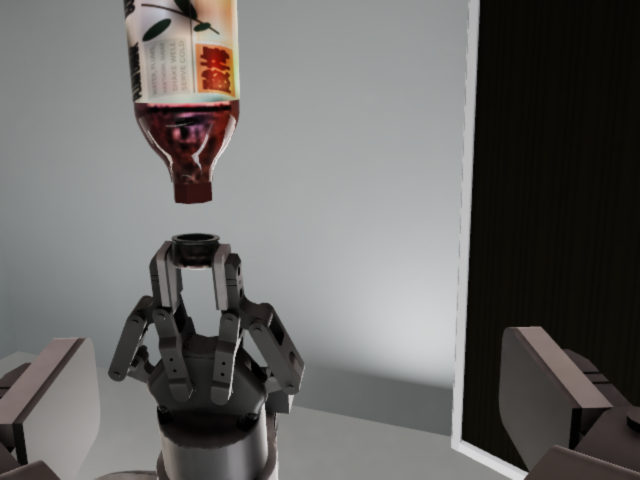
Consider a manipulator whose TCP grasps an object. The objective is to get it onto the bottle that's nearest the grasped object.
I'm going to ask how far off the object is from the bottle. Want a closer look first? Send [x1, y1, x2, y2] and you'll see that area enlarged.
[150, 190, 250, 290]
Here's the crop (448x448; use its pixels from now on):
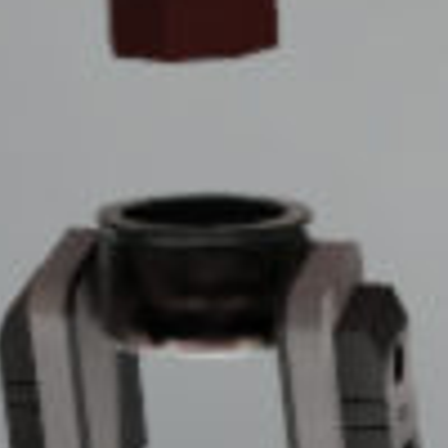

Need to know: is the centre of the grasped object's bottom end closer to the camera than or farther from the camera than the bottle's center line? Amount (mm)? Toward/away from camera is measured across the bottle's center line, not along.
Unclear from this view: probably between 5.0 mm closer and 9.0 mm farther. I'd look again from closer, or from another side.

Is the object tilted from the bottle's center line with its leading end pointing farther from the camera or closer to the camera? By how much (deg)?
farther, 4°

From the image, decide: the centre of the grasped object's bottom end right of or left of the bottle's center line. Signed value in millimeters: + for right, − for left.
0.0

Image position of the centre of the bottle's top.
(194, 46)

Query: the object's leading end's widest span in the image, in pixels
216 px

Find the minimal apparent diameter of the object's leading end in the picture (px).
37 px

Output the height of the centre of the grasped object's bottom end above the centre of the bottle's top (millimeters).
23.5 mm

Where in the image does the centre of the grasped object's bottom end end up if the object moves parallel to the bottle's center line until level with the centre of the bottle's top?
(194, 46)

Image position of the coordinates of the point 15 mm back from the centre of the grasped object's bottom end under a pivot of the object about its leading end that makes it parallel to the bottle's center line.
(211, 315)
